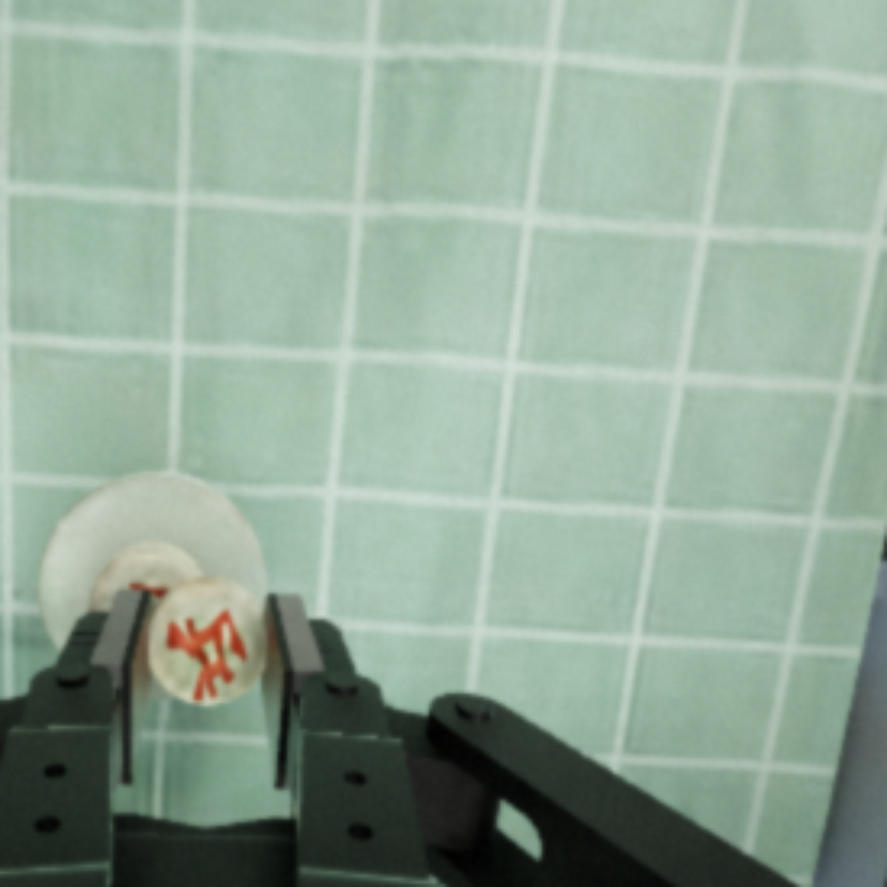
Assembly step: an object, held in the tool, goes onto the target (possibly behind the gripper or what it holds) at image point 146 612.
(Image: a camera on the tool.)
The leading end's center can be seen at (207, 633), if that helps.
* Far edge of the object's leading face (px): (194, 689)
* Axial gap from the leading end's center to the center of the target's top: 2.6 mm
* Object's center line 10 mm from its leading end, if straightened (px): (206, 648)
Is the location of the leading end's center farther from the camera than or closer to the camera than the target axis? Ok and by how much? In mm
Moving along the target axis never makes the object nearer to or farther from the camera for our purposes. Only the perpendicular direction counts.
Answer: Farther, 0.6 mm
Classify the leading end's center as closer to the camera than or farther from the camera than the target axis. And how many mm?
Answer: Farther, 0.6 mm
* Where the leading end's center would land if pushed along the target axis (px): (208, 630)
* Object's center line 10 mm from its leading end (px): (207, 646)
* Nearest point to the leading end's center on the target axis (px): (145, 616)
